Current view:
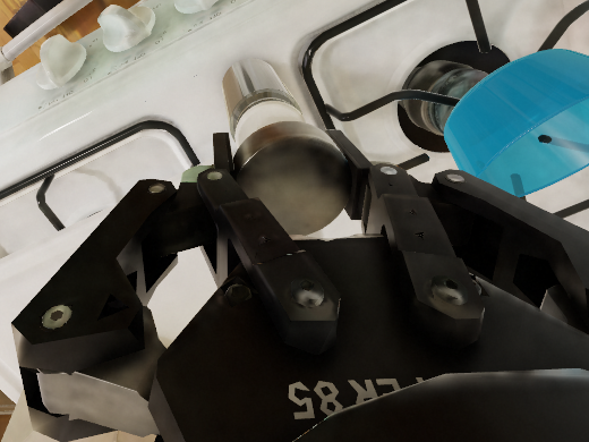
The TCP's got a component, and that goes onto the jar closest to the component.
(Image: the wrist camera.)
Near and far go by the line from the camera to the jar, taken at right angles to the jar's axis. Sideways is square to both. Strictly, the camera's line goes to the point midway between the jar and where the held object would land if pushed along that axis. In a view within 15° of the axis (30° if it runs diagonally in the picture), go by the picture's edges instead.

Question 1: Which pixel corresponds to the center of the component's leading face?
[285, 170]

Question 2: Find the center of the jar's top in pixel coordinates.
[272, 139]

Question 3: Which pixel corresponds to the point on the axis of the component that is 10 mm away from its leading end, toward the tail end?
[291, 184]

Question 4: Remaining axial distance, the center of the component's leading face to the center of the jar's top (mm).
50.2 mm

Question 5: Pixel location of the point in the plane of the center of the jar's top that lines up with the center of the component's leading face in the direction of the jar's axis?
[264, 120]

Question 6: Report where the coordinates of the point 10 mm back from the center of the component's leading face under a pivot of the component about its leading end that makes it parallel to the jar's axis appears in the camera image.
[290, 184]

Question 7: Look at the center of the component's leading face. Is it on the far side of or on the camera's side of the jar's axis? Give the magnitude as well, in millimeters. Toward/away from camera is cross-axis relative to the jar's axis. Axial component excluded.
Camera's side, 12.0 mm

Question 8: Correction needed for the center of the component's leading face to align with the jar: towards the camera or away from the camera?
Away
